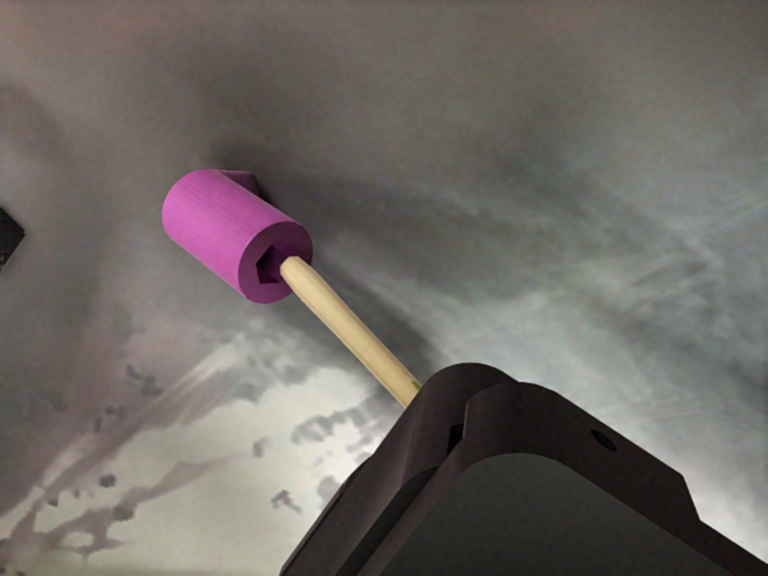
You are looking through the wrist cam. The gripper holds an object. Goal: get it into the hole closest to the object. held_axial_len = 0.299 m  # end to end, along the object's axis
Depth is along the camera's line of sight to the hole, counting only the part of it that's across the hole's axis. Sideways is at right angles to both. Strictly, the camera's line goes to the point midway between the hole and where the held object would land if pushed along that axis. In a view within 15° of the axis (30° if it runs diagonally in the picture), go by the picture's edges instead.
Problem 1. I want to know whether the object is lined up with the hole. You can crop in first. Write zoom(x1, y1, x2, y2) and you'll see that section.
zoom(200, 190, 370, 360)
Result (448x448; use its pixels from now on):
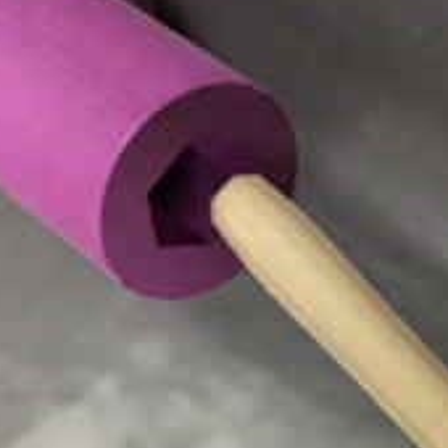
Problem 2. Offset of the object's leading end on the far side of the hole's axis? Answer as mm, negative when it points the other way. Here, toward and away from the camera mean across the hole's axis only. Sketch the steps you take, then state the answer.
Leading end at (227, 190), hole at (201, 193)
Gap along the axis ≈ 1.5 mm
Pushed straight in, it lands at (218, 183)
Its miss has a component of 7.8 px further from the camera
Scale that way ≈ 7.95 px/mm
Offset = 7.8 / 7.95 = 1.0 mm
So: 1.0
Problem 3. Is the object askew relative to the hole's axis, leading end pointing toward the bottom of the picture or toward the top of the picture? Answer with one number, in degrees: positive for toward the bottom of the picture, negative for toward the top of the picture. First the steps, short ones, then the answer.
Leading end at (227, 190)
20 mm back along its center line: (357, 327)
If it were straight, that would be at (361, 284)
The difference has a component of 38.0 px toward the bottom of the picture
At about 11.61 px/mm, that's 38.0 / 11.61 = 3.3 mm
Its rear end leans asin(3.3 / 20) = 9° that way, so its leading end points toward the top of the picture
So: -9
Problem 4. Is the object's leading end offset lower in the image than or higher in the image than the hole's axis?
Higher
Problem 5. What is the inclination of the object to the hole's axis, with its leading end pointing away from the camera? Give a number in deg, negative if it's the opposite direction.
-10
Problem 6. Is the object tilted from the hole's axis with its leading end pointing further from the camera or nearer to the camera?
Nearer
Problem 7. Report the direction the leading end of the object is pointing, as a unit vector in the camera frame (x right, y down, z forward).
[-0.62, -0.61, 0.50]
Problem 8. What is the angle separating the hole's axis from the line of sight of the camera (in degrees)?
44
